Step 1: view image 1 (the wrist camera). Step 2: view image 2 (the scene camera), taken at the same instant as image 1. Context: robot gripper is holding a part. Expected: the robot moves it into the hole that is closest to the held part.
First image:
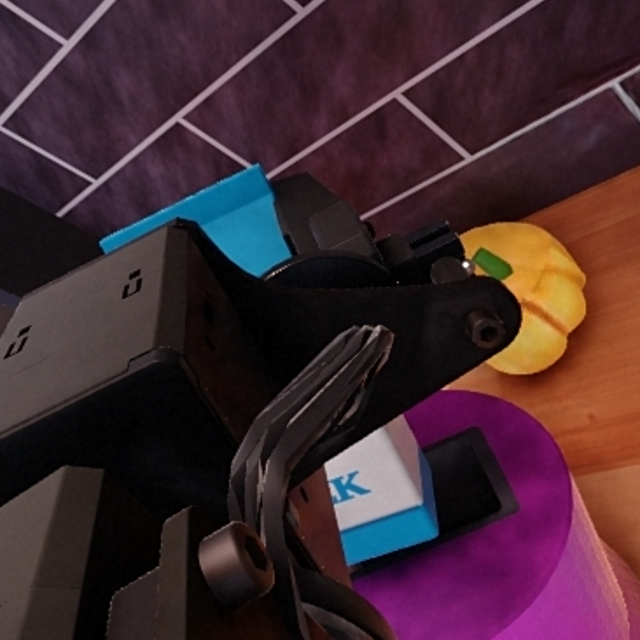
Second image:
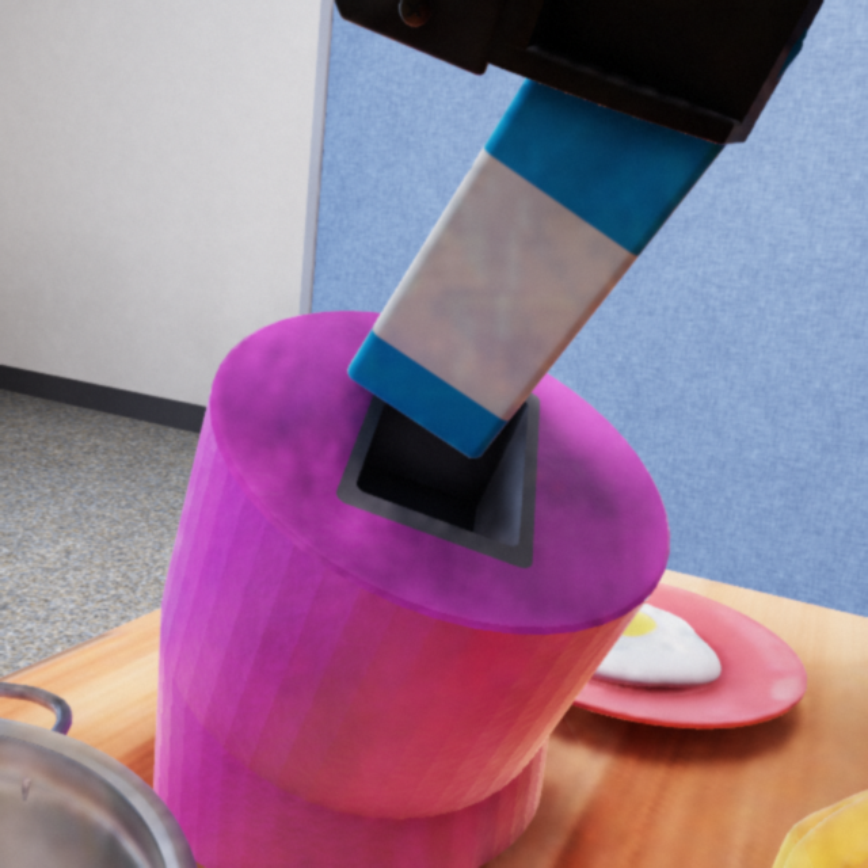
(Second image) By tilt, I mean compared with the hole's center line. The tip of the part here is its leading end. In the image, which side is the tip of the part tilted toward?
Left
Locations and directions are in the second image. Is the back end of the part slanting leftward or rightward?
It slants rightward.
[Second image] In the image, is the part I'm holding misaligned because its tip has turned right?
No
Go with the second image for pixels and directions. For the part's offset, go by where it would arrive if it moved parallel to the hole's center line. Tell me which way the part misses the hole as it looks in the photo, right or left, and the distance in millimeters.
Left, 7.4 millimeters
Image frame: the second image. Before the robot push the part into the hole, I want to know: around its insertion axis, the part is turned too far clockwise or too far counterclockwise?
Too far clockwise
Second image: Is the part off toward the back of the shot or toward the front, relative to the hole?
Toward the back
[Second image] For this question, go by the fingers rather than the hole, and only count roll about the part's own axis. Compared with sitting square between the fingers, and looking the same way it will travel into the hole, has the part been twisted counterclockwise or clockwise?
clockwise
